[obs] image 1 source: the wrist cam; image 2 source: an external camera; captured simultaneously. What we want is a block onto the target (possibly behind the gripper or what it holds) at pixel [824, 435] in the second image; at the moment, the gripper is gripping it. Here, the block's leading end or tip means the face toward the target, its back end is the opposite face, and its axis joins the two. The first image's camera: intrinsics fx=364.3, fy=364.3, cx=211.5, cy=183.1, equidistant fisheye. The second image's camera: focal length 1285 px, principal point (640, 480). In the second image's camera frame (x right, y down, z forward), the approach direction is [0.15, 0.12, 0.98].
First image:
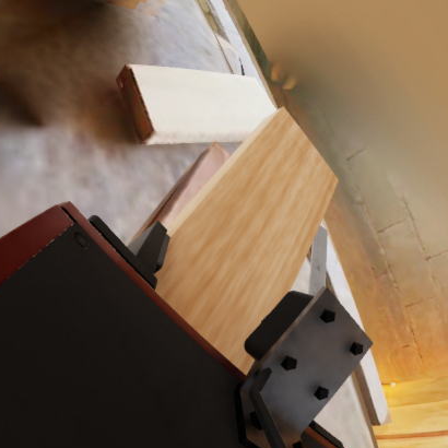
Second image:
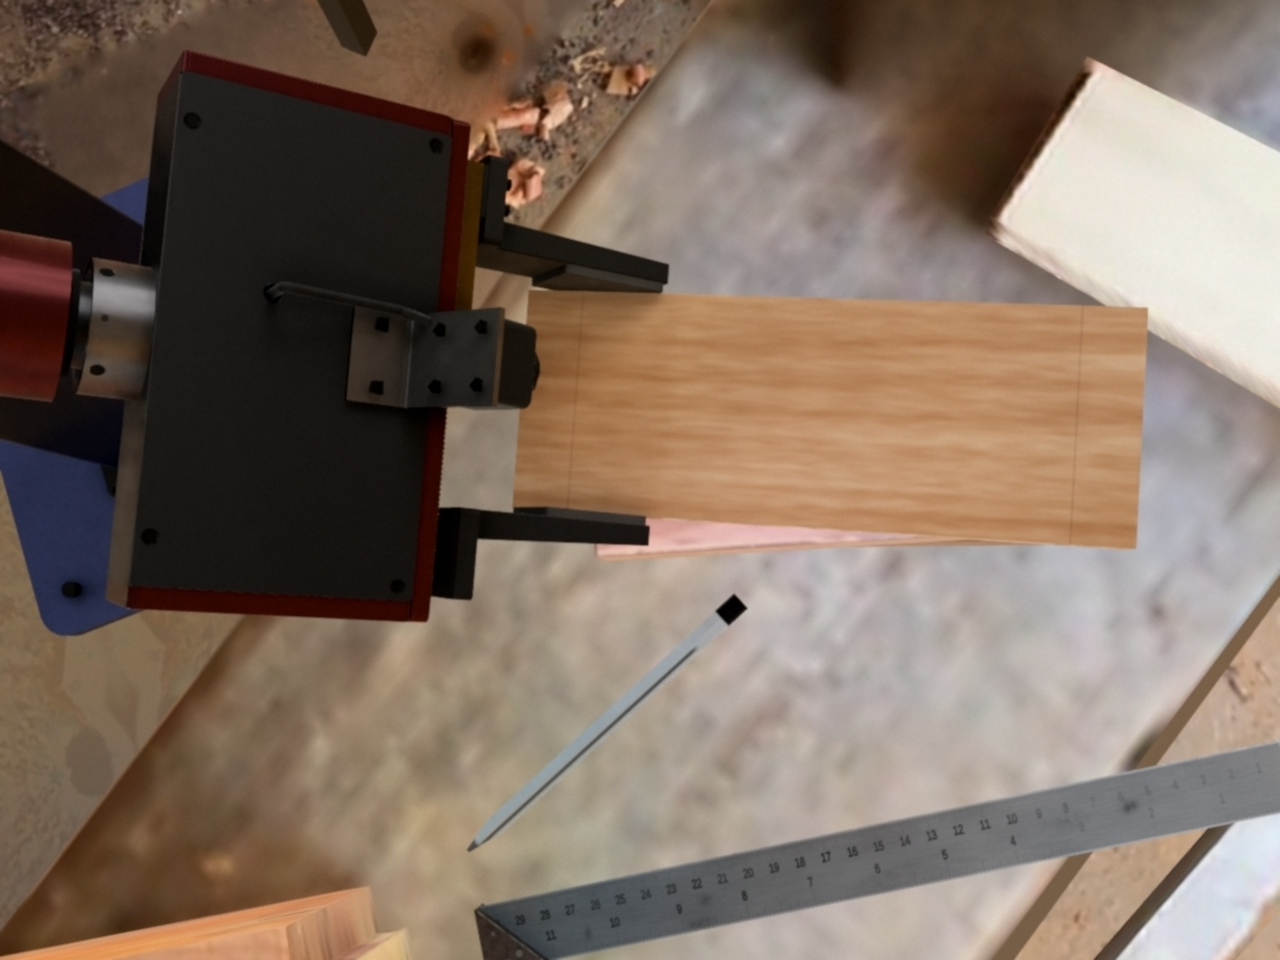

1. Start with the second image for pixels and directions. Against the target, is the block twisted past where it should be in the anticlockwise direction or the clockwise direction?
clockwise

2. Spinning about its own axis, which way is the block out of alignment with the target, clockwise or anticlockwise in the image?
It's out clockwise.

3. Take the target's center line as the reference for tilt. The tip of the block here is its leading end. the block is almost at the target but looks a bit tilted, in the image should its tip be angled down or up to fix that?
its tip should be angled down.

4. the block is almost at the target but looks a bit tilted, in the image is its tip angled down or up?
its tip is angled up.

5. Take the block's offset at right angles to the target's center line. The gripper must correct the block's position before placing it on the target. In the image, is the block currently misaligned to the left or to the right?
To the left

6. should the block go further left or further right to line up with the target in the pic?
further right

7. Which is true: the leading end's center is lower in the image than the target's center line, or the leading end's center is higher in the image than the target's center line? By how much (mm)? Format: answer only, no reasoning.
higher, 0.6 mm
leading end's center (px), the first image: (238, 235)
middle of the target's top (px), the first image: (212, 249)
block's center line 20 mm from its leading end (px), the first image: (261, 226)
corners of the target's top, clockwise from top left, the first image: (215, 140), (282, 202), (208, 393), (97, 321)
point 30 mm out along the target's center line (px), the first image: (241, 234)
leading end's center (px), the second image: (820, 419)
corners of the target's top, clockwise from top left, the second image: (584, 347), (1061, 307), (1082, 529), (593, 558)
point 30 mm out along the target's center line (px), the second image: (823, 421)
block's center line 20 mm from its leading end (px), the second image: (816, 412)
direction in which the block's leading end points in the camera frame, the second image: [0.20, 0.07, 0.98]
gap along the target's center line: 29.1 mm
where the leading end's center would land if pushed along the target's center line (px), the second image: (821, 433)
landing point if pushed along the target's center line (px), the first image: (211, 249)

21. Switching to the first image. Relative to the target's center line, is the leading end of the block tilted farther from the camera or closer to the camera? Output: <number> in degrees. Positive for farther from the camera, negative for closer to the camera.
+1
